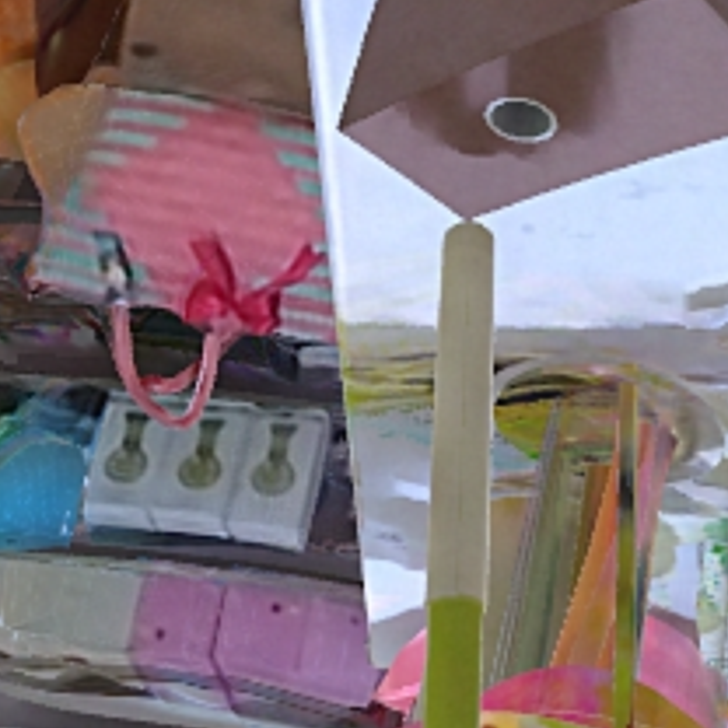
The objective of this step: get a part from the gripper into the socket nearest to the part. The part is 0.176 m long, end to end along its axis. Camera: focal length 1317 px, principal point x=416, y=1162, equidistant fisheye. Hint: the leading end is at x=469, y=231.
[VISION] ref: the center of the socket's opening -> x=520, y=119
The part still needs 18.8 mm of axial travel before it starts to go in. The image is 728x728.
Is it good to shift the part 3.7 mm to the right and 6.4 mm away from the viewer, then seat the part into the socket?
No. That move goes the wrong way. Swing the part's rear end 7 degrees to the left and 5 degrees away from the viewer, pivoting on its leading end. Shift the part 3.7 mm to the right and 6.4 mm toward the viewer. Then push it straight in.
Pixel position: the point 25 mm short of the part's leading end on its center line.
x=464, y=364
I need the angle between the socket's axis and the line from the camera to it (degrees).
49
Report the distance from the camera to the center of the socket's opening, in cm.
21.0 cm
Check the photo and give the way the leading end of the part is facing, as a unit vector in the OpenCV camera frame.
[0.04, -1.00, 0.00]
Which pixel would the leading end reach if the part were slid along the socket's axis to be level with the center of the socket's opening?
x=490, y=140
